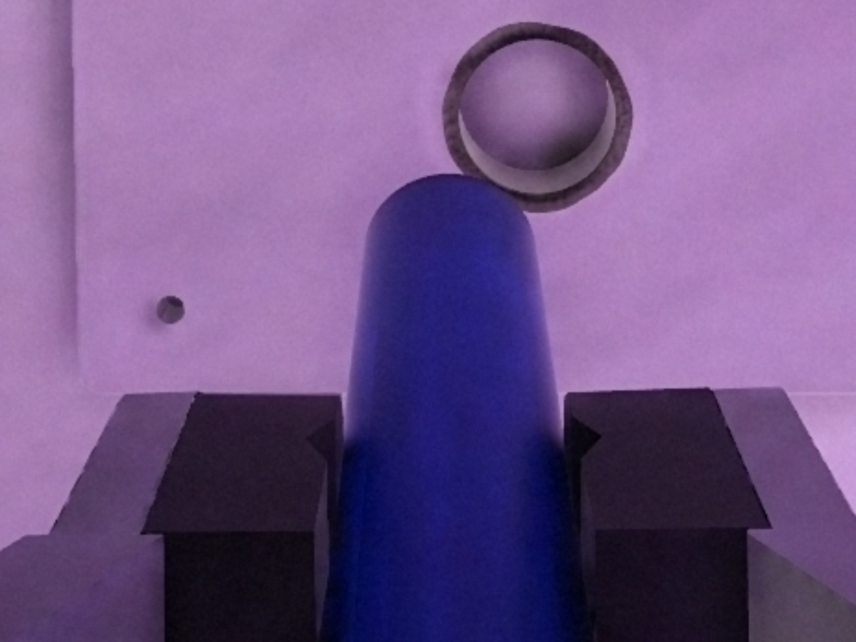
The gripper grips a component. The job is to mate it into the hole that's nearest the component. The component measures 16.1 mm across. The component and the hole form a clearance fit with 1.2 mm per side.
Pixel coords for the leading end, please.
(450, 251)
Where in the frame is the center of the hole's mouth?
(537, 117)
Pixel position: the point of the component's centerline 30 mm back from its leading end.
(453, 502)
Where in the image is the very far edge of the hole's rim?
(545, 196)
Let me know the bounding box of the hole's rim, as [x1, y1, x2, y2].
[458, 39, 616, 195]
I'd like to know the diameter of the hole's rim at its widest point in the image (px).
158 px
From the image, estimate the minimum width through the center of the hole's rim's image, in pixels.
154 px
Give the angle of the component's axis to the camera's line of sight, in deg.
31°
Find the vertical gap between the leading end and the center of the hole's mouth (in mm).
29.5 mm
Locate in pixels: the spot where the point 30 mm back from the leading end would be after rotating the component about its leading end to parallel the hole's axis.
(447, 450)
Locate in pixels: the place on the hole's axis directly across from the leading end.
(559, 223)
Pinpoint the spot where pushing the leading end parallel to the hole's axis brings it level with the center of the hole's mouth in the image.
(451, 139)
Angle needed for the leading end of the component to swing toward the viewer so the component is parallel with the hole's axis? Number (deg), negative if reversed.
-7
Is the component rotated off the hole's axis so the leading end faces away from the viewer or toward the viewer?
toward
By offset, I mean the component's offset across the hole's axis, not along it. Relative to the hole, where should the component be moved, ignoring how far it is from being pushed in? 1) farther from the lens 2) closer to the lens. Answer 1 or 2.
2
